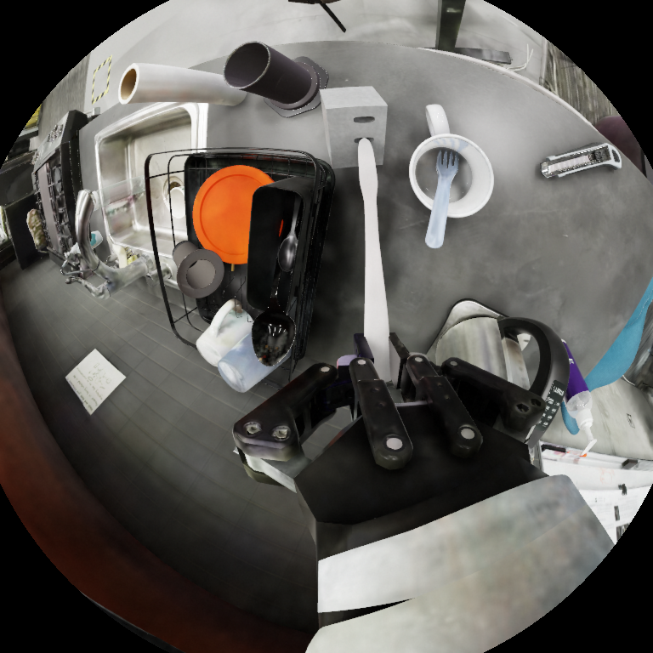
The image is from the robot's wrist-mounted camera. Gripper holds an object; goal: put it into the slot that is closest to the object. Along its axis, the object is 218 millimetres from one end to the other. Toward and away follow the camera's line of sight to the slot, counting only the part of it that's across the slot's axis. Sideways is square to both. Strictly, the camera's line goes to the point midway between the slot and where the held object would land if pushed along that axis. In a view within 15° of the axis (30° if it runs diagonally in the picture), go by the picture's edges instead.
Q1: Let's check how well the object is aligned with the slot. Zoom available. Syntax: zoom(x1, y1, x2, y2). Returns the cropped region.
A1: zoom(310, 80, 410, 180)
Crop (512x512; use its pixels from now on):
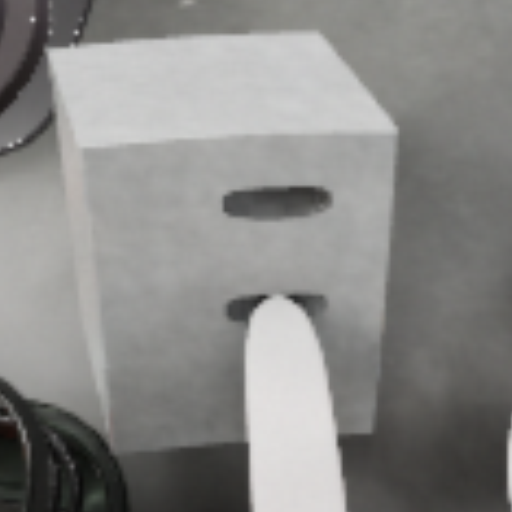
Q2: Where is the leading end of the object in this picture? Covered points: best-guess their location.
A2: (277, 299)
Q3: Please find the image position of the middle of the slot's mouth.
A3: (276, 309)
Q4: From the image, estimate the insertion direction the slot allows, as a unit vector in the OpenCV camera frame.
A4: [-0.11, -0.95, 0.29]
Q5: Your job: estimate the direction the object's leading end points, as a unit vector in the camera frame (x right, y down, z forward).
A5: [0.02, -0.98, 0.17]
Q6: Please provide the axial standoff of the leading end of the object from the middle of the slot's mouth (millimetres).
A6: 3
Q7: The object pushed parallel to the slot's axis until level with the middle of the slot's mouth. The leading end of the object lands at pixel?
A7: (274, 293)
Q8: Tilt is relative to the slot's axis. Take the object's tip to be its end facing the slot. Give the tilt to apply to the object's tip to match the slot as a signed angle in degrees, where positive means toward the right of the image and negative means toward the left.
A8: -9°
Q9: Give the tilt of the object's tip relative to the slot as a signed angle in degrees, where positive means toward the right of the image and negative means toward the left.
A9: +9°
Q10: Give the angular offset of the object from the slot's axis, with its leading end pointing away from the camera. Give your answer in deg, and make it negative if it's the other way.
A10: -3
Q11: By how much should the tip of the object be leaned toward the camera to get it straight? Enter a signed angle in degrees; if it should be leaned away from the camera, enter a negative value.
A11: -3°
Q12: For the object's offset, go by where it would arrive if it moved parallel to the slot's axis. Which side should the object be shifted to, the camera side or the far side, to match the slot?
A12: The far side, 4 mm.
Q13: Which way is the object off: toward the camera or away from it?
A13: Toward the camera, 4 mm.
